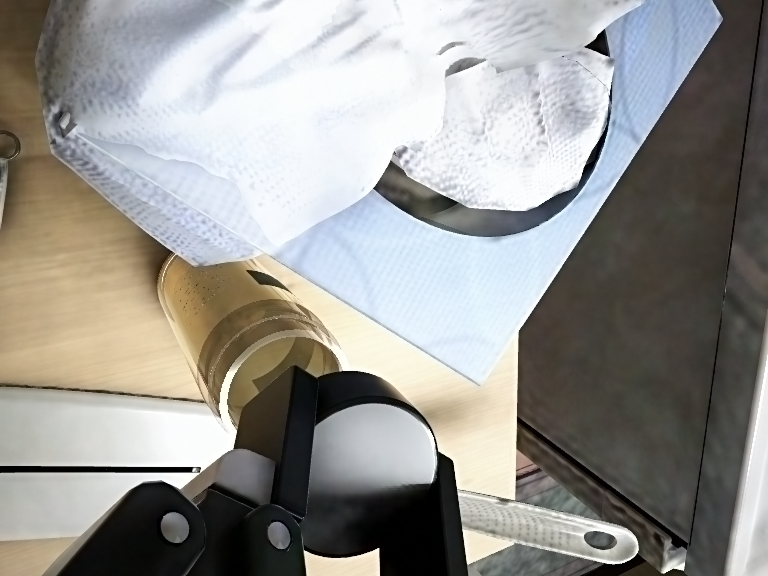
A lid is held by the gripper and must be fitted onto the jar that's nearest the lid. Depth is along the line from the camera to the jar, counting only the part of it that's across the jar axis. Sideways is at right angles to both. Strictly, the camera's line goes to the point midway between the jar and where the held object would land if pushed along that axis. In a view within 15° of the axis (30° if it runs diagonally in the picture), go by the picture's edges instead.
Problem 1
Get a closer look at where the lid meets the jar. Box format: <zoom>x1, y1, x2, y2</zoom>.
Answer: <zoom>150, 280, 430, 560</zoom>
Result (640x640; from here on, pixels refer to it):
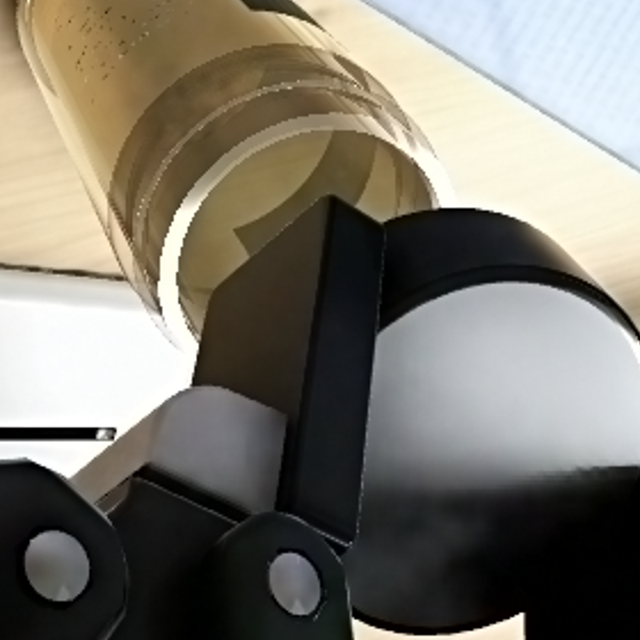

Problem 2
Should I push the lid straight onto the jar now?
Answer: Not yet. Swing the lid's back end 4° further from the camera, pivoting on its leading end. Shift the lid 2.1 mm to the left and 10.9 mm nearer to the camera. Then guide it straight on.
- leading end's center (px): (430, 383)
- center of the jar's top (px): (316, 259)
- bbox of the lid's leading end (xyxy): [242, 206, 600, 553]
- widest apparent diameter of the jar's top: 319 px
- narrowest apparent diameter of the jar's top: 264 px
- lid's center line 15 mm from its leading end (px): (478, 453)
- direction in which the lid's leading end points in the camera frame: [-0.39, -0.24, 0.89]
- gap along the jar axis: 17.3 mm
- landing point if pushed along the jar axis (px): (376, 311)
